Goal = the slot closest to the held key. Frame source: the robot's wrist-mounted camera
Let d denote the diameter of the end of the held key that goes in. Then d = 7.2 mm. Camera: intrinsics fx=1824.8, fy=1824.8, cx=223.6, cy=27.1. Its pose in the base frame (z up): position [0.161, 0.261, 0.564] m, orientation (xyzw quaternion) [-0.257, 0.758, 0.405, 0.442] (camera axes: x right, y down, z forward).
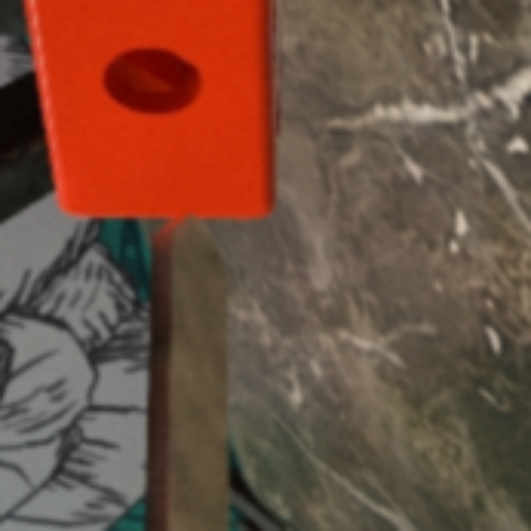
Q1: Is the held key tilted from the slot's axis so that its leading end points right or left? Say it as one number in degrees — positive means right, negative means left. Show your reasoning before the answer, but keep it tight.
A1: Leading end at [189, 223]
20 mm back along its center line: [187, 454]
If it were straight, that would be at [174, 450]
The difference has a component of 13.7 px right
At about 14.13 px/mm, that's 13.7 / 14.13 = 1.0 mm
Its tail end leans asin(1.0 / 20) = 3° that way, so its leading end points left
=> -3
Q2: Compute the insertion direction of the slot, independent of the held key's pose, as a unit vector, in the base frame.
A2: [0.84, 0.18, -0.51]
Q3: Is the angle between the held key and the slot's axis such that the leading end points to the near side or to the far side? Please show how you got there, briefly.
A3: Leading end at [189, 223]
20 mm back along its center line: [187, 454]
If it were straight, that would be at [174, 450]
The difference has a component of 4.1 px to the far side
At about 7.28 px/mm, that's 4.1 / 7.28 = 0.6 mm
Its tail end leans asin(0.6 / 20) = 2° that way, so its leading end points to the near side
=> near side
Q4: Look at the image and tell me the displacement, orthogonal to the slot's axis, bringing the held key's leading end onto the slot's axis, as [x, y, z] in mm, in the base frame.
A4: [2.0, 0.0, 3.3]
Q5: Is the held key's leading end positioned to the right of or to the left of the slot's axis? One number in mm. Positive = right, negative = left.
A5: 3.9
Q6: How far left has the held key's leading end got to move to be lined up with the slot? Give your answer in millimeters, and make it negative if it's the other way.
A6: 3.9
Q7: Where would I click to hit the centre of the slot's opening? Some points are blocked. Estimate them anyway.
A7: [152, 81]
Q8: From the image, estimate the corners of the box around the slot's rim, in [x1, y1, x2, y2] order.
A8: [102, 47, 202, 114]
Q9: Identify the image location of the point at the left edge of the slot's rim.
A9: [102, 77]
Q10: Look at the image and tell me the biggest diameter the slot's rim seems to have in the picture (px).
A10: 101 px
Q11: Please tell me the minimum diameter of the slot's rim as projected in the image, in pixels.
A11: 66 px
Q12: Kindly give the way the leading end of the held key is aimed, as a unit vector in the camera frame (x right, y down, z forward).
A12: [0.00, -0.75, 0.66]
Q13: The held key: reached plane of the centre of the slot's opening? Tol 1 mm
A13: no
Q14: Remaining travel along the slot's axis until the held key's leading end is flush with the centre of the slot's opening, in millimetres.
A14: 14.5 mm
